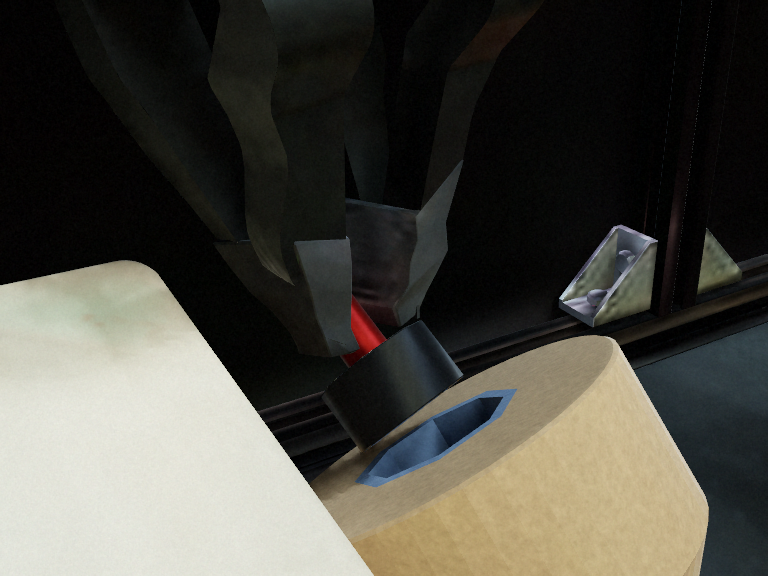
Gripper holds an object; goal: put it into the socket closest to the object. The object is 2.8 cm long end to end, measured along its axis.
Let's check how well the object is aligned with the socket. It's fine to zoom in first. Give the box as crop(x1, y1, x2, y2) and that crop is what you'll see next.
crop(360, 240, 630, 510)
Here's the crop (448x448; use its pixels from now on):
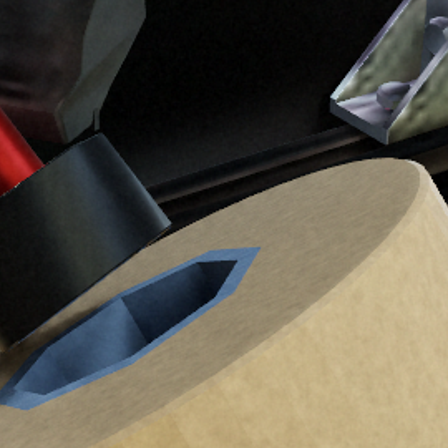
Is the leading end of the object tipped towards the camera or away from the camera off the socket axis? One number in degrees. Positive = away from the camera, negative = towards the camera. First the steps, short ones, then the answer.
If it were straight, the object would be seen about 80° from end-on
It's seen about 90° from end-on
Its rear end leans 90 - 80 = 10° away from the camera, so its leading end points towards the camera
Answer: -10
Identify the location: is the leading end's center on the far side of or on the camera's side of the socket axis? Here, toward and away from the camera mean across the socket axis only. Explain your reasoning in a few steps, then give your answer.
Leading end at (88, 290), socket at (125, 324)
Gap along the axis ≈ 4.3 mm
Pushed straight in, it lands at (106, 320)
Its miss has a component of 13.0 px away from the camera
Scale that way ≈ 1.76 px/mm
Offset = 13.0 / 1.76 = 7.4 mm
Answer: far side
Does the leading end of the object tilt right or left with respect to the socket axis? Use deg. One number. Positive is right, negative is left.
6
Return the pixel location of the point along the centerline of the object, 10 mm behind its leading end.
(39, 224)
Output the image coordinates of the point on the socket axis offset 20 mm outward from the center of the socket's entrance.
(38, 176)
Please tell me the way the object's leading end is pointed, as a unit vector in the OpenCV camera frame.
[0.60, 0.79, -0.14]
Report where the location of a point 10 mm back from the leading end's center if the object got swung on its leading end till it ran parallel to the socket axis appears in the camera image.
(46, 219)
